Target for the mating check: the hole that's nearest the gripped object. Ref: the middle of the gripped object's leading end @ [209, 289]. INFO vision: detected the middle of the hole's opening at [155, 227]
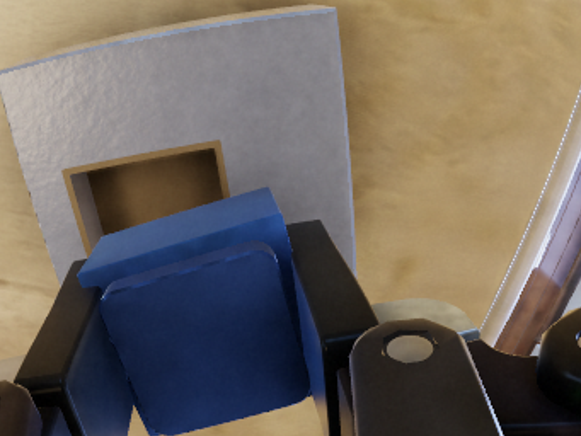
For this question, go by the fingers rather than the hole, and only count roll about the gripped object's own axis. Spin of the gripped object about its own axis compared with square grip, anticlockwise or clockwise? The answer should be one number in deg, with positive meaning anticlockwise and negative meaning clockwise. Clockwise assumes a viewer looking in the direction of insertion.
7
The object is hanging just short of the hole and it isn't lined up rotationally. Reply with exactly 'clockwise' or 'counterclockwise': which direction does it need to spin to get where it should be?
clockwise
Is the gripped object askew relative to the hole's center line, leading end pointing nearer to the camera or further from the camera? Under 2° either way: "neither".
further
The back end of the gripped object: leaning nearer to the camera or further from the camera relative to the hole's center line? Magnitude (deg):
nearer, 9°
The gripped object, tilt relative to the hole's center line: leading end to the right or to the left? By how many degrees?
right, 2°
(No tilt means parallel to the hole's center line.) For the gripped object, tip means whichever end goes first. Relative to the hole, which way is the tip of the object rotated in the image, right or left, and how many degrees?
Right, 2 degrees
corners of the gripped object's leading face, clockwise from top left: [100, 236], [268, 185], [310, 338], [158, 380]
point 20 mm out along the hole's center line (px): [148, 269]
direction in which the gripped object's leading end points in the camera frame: [-0.06, -0.35, 0.94]
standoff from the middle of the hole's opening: 28.4 mm
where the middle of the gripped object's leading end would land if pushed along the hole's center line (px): [207, 226]
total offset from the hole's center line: 12.1 mm
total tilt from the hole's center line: 9°
